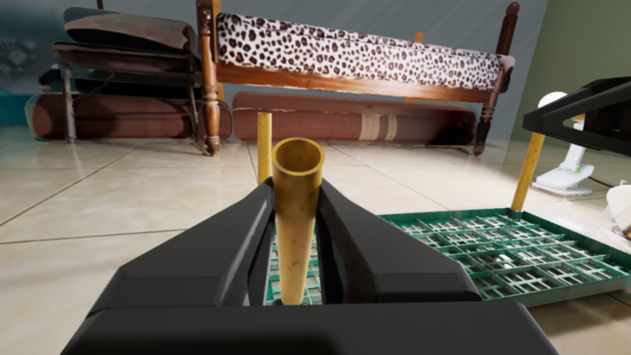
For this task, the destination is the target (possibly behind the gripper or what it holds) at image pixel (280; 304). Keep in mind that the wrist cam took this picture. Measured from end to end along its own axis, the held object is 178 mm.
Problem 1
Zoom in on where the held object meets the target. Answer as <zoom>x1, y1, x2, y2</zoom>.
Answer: <zoom>240, 230, 350, 340</zoom>
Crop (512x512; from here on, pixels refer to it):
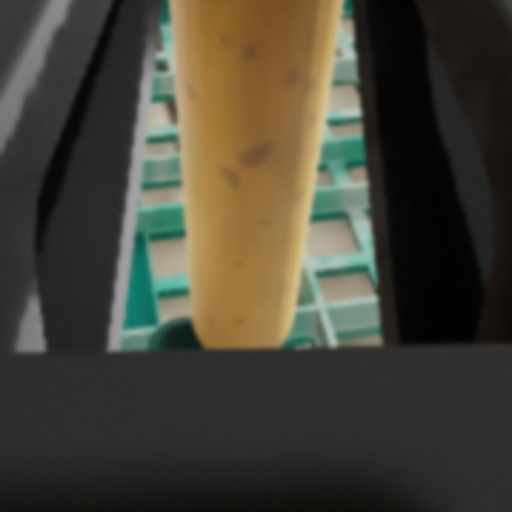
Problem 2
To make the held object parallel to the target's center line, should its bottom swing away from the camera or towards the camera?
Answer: Towards
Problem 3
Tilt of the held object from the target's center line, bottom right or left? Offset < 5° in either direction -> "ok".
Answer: ok
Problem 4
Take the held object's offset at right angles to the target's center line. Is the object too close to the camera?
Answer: Yes.
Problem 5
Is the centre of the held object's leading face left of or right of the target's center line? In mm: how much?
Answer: Right, 10.3 mm
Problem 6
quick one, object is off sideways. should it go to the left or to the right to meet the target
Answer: to the left
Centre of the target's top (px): (188, 346)
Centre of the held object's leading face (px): (243, 309)
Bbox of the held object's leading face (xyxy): [191, 256, 294, 364]
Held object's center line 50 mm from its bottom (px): (247, 218)
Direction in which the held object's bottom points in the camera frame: [-0.08, 0.64, 0.76]
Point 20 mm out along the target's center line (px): (190, 259)
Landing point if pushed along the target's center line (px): (241, 350)
